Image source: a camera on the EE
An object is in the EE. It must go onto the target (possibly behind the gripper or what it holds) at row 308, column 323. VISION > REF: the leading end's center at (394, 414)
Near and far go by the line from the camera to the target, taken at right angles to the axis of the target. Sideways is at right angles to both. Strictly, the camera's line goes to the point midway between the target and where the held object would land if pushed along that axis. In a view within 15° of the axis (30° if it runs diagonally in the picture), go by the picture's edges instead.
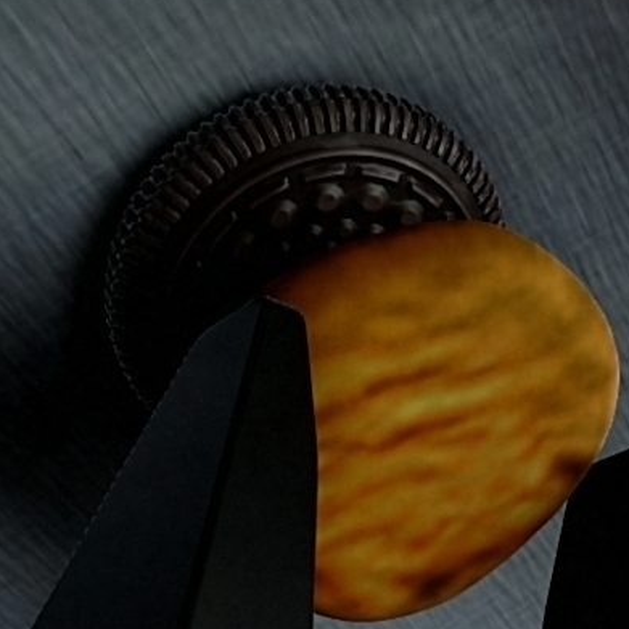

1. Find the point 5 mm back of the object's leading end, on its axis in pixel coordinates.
(414, 442)
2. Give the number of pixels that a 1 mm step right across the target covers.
9.6
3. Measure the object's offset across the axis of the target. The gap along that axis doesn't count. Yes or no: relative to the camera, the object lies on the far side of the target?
Yes
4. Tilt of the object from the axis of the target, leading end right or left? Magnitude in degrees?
left, 1 degree
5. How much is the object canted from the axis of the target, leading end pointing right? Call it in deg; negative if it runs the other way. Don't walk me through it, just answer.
-1
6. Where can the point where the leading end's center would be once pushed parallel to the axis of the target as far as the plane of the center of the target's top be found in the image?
(337, 323)
